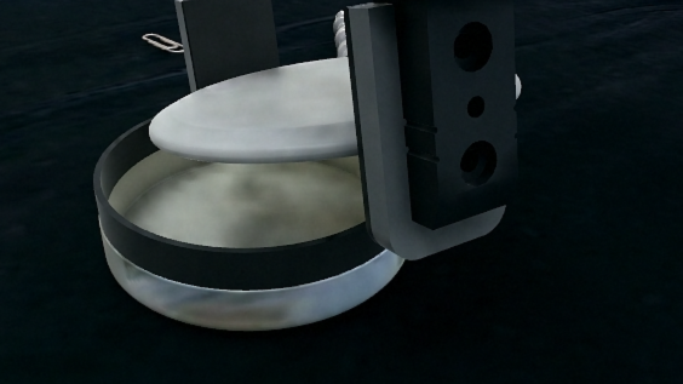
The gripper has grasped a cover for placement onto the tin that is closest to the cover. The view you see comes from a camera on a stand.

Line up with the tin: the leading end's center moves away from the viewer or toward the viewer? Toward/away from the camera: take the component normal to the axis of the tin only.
away
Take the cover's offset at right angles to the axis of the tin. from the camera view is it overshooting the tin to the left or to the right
to the right
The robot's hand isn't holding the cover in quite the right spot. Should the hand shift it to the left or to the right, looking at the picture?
It should shift it to the left.
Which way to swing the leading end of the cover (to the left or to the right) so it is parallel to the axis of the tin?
left
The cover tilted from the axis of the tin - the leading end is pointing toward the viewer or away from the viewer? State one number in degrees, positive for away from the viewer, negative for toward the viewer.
-12
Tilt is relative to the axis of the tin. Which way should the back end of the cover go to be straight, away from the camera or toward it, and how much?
Toward the camera, 12 degrees.
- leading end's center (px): (331, 106)
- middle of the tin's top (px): (256, 158)
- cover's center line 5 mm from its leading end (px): (328, 82)
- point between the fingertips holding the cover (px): (319, 184)
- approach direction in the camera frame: [0.01, 0.86, 0.51]
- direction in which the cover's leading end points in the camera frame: [0.14, 0.93, 0.33]
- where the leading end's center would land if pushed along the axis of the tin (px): (330, 182)
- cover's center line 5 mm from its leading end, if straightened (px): (331, 83)
